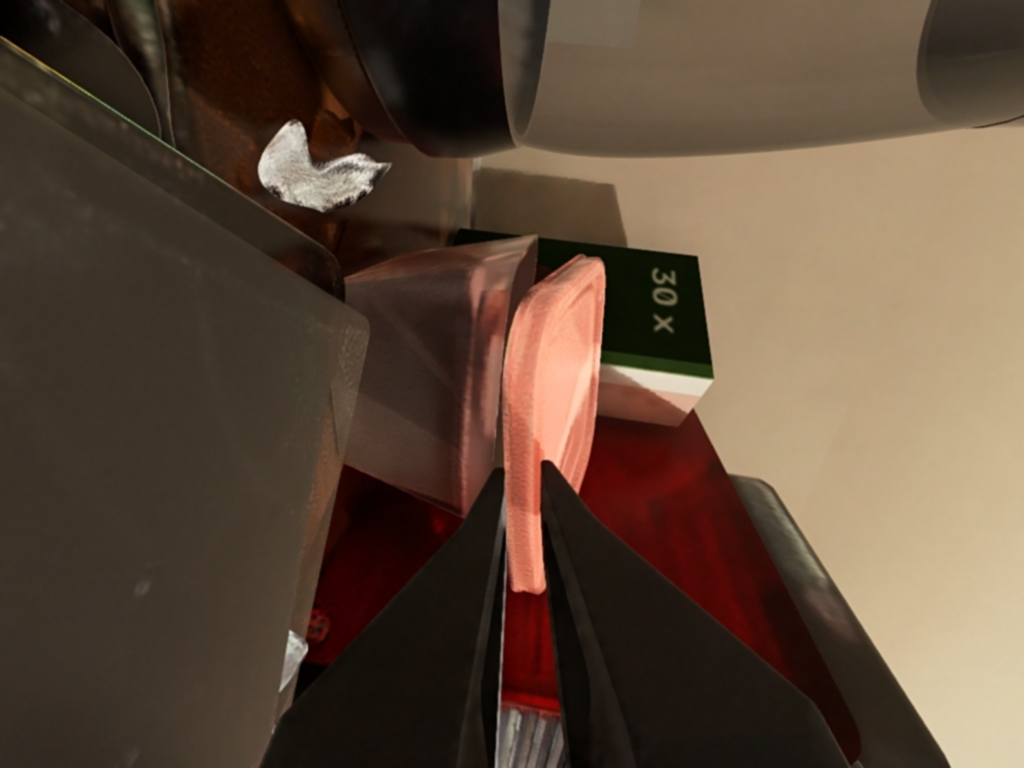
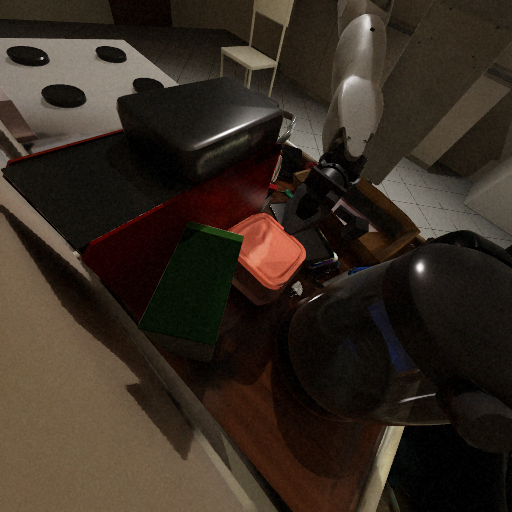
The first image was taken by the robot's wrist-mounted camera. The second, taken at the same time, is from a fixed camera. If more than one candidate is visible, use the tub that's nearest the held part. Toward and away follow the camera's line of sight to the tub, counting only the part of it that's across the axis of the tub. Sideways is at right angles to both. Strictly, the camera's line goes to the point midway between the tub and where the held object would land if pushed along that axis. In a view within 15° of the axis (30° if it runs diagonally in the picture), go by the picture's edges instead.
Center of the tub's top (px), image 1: (516, 369)
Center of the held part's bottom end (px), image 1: (555, 407)
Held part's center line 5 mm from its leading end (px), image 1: (567, 408)
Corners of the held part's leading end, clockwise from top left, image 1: (498, 310), (588, 247), (577, 445), (510, 621)
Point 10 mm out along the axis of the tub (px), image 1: (540, 372)
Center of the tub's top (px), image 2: (263, 262)
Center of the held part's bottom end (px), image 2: (266, 247)
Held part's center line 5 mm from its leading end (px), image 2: (268, 245)
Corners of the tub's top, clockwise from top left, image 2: (215, 261), (259, 225), (307, 262), (269, 309)
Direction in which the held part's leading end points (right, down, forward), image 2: [-0.42, 0.55, 0.72]
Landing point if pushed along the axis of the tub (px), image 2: (263, 254)
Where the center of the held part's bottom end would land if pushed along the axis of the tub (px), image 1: (510, 400)
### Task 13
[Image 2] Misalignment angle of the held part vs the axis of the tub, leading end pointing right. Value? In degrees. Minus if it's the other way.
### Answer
-10.0
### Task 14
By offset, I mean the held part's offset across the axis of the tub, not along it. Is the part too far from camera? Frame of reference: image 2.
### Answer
Yes
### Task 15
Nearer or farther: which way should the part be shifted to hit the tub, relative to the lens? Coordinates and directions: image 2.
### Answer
Nearer
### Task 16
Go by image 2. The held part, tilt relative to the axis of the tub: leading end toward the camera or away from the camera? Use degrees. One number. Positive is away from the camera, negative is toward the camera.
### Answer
-9.8
